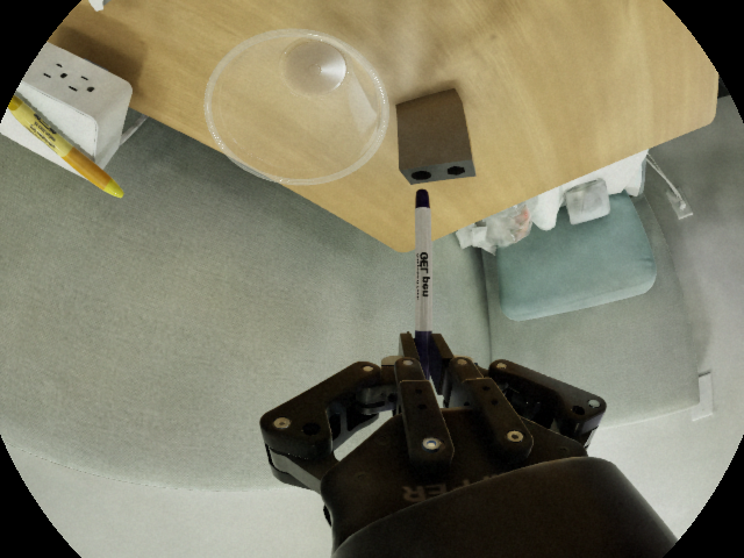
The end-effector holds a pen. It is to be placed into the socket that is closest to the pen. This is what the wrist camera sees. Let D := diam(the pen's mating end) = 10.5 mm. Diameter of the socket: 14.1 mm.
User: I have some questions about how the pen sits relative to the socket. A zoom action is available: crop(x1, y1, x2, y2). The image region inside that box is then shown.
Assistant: crop(360, 140, 480, 260)
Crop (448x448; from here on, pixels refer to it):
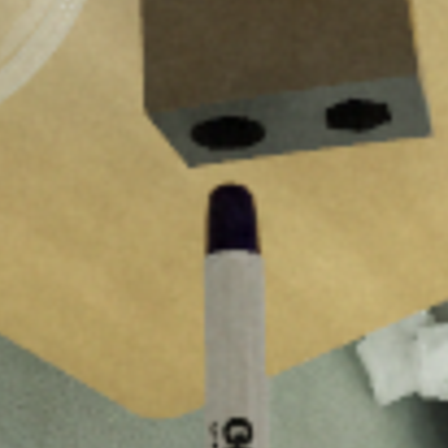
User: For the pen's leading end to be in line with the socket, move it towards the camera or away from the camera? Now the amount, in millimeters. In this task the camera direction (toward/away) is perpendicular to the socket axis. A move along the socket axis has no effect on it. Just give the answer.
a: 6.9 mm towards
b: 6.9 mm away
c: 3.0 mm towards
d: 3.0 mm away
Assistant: d
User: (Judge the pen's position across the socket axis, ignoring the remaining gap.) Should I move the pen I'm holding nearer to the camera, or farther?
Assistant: I should move it farther.
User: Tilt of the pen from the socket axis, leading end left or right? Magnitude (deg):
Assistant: Right, 1 degree
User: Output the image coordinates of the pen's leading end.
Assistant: (230, 186)
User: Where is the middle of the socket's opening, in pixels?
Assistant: (227, 133)
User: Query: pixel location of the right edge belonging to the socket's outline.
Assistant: (266, 132)
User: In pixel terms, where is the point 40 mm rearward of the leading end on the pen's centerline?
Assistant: (235, 403)
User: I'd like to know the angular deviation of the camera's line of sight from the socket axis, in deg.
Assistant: 63 degrees
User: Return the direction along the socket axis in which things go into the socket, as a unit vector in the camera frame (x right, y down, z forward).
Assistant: [0.01, -0.99, 0.10]
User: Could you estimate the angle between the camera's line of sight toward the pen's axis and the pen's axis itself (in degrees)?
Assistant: 65 degrees
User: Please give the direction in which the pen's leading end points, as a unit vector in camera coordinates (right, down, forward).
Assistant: [0.02, -0.99, 0.11]
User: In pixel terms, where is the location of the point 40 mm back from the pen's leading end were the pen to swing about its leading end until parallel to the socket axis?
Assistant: (239, 403)
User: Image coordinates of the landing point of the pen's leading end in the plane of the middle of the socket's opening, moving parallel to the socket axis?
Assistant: (226, 126)
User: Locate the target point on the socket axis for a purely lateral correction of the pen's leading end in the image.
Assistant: (231, 193)
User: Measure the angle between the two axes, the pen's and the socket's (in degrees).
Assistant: 1 degree
